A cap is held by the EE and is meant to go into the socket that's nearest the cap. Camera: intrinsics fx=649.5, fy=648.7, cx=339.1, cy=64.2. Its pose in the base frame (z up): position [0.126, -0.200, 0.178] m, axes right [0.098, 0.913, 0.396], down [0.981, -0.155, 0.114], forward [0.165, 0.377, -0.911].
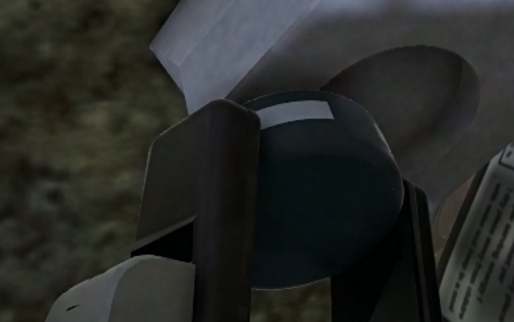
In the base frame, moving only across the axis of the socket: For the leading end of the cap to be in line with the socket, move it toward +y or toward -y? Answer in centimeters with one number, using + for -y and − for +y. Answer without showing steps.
-2.25
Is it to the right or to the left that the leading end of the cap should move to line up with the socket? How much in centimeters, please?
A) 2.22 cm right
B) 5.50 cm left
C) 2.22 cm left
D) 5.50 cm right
A
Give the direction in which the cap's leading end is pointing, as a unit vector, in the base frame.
[-0.48, 0.12, -0.87]
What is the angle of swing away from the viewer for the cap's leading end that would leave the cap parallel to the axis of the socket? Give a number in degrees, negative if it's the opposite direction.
-4
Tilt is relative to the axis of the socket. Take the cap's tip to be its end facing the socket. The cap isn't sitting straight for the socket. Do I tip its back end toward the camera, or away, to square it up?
Away
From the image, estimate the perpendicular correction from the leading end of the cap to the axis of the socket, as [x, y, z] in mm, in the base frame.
[-2.0, 22.5, 3.5]
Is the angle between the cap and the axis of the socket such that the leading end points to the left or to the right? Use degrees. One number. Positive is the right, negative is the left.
+1
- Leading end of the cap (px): x=285, y=168
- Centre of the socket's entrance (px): x=389, y=124
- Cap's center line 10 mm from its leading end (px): x=297, y=207
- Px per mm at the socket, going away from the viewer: 3.1
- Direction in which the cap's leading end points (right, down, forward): [-0.28, -0.59, 0.76]
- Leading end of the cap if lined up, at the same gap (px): x=397, y=138
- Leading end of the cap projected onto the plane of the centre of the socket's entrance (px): x=279, y=152
